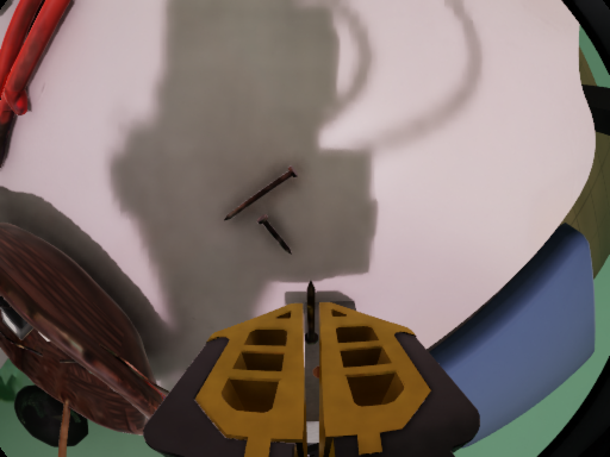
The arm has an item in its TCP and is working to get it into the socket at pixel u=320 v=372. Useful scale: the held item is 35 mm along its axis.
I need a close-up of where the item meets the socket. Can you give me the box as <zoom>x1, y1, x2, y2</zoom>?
<zoom>250, 280, 370, 400</zoom>
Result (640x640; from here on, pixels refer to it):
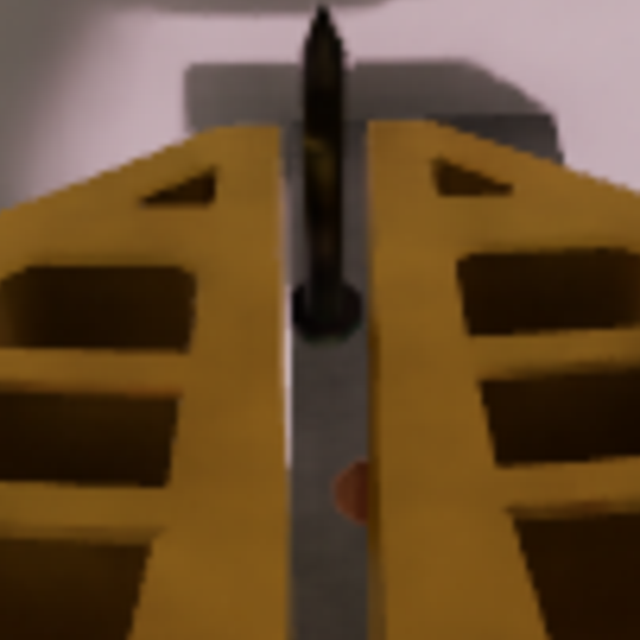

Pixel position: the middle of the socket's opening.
(374, 491)

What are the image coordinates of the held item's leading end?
(324, 316)

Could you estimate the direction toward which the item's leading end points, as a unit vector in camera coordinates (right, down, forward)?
[0.02, 0.84, 0.54]

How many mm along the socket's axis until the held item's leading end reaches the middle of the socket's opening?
20.9 mm

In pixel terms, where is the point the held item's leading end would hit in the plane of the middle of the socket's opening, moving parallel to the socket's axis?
(326, 460)

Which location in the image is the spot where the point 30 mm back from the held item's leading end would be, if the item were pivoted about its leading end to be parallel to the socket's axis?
(320, 19)

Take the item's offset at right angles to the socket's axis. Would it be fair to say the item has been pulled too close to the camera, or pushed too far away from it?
pushed

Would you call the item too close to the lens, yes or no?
No

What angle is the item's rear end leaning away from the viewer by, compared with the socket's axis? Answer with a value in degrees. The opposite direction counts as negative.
-7

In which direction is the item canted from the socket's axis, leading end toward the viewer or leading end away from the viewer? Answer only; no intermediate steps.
Away
